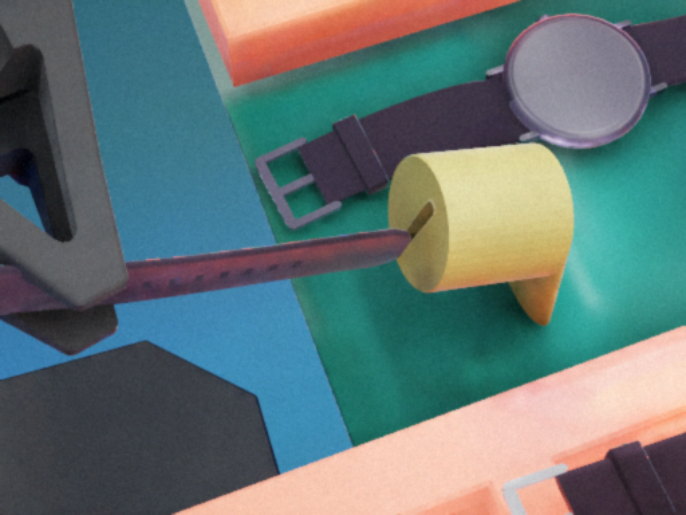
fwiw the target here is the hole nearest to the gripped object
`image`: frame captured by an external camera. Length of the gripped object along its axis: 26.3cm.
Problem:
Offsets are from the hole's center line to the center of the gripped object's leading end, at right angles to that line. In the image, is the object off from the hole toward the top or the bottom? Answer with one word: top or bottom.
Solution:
bottom
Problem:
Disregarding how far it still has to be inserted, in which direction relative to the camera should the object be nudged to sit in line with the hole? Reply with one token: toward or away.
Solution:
away
